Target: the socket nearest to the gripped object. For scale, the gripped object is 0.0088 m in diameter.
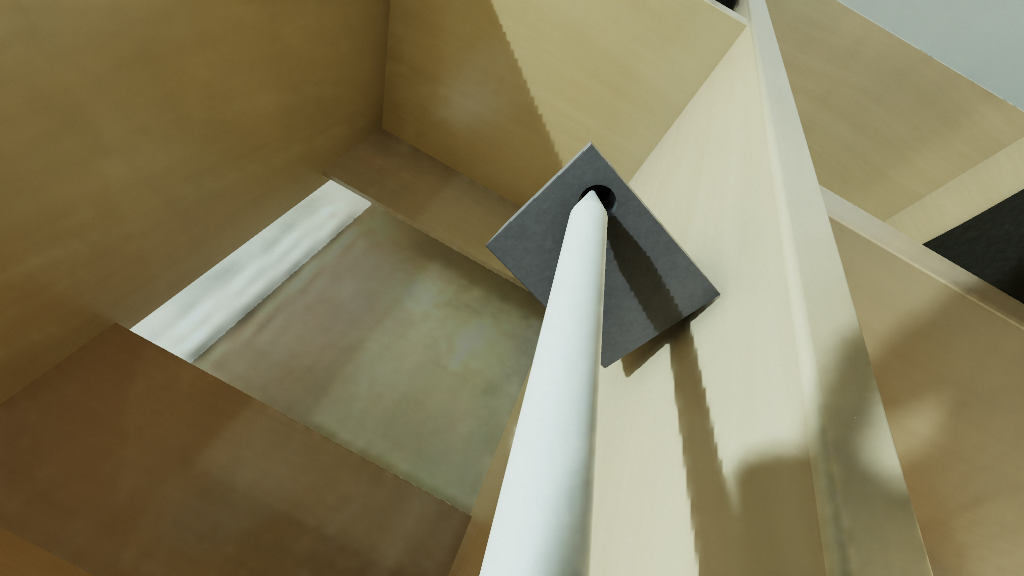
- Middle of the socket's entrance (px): [597, 204]
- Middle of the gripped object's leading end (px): [592, 193]
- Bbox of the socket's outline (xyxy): [577, 184, 616, 222]
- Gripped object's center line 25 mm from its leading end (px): [586, 233]
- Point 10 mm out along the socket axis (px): [597, 211]
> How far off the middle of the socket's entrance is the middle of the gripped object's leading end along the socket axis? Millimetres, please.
Can't tell exactly when looking along the axis: about 0 to 3 mm. A side view would settle it.
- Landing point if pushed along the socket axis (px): [592, 192]
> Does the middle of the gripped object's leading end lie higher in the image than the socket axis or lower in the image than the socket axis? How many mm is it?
3.2 mm higher
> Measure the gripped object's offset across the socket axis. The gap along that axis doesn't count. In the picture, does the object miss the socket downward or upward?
It misses upward in the picture.
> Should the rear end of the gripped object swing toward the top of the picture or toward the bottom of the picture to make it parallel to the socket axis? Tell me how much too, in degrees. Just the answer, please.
12° up
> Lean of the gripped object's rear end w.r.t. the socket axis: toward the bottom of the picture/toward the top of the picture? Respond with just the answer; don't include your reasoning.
Down
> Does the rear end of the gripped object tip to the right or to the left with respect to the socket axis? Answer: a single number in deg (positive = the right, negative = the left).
-2
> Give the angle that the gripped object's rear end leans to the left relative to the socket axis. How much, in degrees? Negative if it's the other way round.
+2
